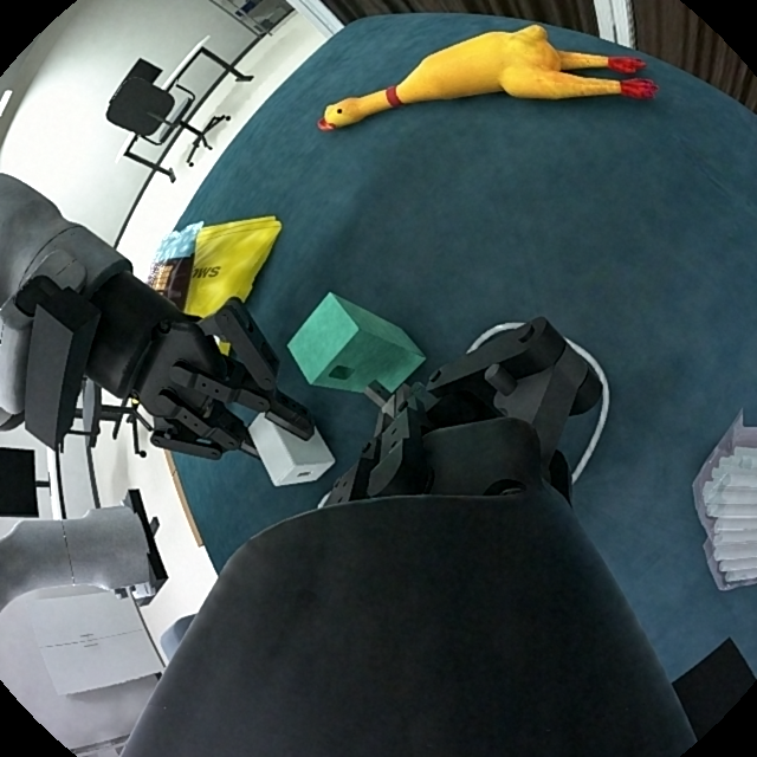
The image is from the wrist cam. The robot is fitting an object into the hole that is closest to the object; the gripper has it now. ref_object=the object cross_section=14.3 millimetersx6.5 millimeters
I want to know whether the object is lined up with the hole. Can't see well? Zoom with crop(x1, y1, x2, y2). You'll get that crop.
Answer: crop(300, 290, 420, 410)
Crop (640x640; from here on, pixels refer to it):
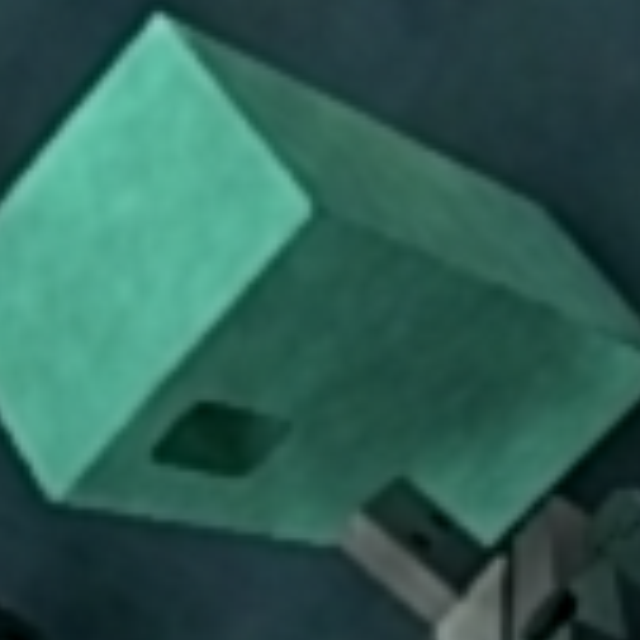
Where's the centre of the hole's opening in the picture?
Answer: (222, 441)
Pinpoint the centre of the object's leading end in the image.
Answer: (367, 506)
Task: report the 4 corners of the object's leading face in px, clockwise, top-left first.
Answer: (359, 507), (402, 471), (374, 505), (331, 542)
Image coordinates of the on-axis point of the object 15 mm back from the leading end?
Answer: (492, 613)
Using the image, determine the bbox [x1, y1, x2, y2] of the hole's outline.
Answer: [139, 397, 300, 481]
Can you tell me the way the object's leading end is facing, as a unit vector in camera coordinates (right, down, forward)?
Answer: [-0.76, -0.65, 0.06]
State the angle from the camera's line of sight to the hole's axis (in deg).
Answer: 59°
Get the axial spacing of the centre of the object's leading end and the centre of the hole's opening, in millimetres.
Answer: 14.8 mm
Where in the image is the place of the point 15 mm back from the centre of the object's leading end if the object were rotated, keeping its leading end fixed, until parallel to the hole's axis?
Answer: (457, 630)
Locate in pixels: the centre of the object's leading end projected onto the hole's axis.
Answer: (301, 556)
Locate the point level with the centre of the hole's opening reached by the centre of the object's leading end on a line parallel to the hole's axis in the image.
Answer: (285, 393)
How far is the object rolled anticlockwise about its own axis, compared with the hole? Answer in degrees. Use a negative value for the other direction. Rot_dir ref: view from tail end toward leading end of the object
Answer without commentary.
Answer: 6
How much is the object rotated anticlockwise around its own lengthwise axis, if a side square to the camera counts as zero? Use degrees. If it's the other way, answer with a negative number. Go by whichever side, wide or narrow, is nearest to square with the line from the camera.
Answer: 25
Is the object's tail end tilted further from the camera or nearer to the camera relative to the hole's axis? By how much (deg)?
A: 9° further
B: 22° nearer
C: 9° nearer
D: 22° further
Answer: D
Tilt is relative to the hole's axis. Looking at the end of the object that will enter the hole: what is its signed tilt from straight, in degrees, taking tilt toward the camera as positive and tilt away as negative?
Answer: 22°
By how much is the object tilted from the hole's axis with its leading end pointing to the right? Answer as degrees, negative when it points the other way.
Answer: -14
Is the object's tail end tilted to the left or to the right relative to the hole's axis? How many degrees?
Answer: Right, 14°
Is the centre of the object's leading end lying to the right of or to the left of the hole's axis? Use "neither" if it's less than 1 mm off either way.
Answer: Right
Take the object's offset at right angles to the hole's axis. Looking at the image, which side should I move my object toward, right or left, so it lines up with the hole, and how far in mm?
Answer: Left, 7.6 mm
